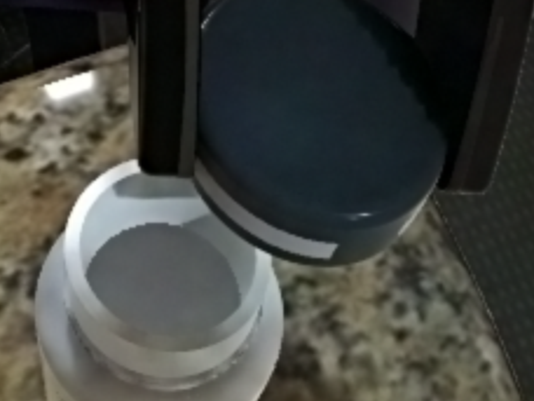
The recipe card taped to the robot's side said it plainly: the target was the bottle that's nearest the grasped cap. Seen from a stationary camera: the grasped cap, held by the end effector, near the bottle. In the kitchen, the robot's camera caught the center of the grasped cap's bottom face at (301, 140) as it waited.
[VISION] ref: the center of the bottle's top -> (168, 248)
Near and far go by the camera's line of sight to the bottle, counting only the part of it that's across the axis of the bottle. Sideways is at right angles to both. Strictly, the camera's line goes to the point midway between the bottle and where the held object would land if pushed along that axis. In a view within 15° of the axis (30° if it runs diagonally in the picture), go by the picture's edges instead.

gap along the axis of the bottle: 25 mm
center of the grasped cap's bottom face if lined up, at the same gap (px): (176, 163)
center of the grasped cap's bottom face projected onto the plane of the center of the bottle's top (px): (276, 228)

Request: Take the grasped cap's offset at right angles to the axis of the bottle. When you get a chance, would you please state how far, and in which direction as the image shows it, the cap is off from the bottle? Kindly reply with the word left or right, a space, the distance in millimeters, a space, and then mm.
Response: right 18 mm
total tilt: 4 degrees
